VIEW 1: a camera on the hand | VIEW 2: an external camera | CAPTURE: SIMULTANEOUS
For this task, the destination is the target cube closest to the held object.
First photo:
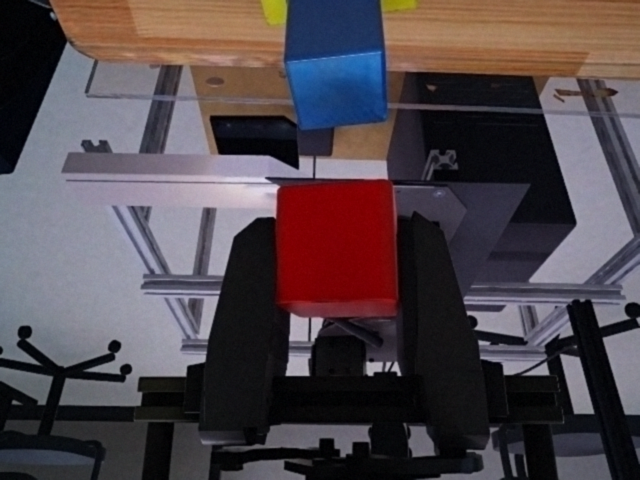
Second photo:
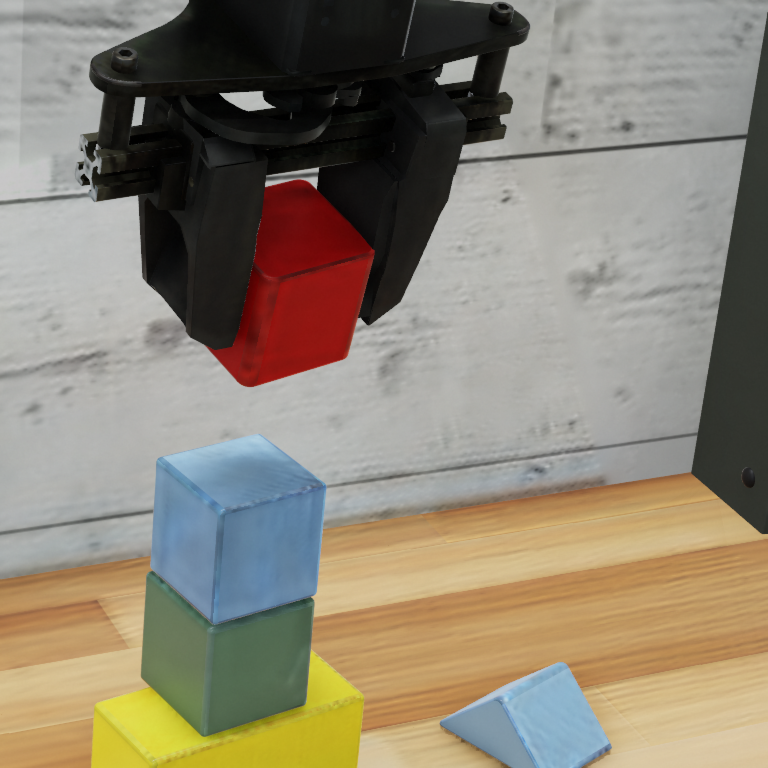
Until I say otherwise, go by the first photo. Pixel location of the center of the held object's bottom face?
(340, 201)

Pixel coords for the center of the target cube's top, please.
(338, 94)

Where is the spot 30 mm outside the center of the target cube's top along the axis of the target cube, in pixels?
(339, 172)

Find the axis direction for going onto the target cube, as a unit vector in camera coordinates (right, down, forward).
[0.01, -0.86, 0.51]

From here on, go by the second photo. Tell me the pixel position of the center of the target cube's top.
(241, 469)

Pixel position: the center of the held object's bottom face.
(262, 335)

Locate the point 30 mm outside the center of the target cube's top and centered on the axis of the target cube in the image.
(250, 351)

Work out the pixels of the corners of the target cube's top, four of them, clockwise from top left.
(153, 455), (260, 430), (330, 483), (220, 511)

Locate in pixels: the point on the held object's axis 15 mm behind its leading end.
(274, 282)

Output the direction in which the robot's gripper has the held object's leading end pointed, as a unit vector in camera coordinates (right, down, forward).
[-0.21, 0.75, 0.62]

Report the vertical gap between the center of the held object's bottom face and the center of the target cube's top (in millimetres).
36.1

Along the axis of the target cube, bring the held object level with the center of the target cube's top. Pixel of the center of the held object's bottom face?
(251, 479)

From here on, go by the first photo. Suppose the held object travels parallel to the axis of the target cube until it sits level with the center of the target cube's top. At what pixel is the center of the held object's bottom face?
(339, 106)

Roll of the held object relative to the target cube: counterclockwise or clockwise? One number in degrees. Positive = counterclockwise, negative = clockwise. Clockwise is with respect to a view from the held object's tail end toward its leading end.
2.7

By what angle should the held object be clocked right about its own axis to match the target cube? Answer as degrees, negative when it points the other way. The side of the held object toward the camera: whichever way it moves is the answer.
2.7

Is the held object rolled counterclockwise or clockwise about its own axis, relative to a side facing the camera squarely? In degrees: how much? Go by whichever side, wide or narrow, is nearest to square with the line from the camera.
8.4 degrees counterclockwise

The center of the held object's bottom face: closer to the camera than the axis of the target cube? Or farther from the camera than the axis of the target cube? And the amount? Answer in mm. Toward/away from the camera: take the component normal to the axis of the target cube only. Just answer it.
4.8 mm farther

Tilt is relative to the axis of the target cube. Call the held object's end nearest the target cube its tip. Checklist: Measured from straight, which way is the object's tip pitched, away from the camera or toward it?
The tip is pitched 15.1° toward the camera.

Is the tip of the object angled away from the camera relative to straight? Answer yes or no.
no

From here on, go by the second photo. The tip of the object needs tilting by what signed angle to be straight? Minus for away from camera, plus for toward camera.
+13.5°

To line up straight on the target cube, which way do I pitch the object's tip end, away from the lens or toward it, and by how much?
Toward the lens, 13.5°
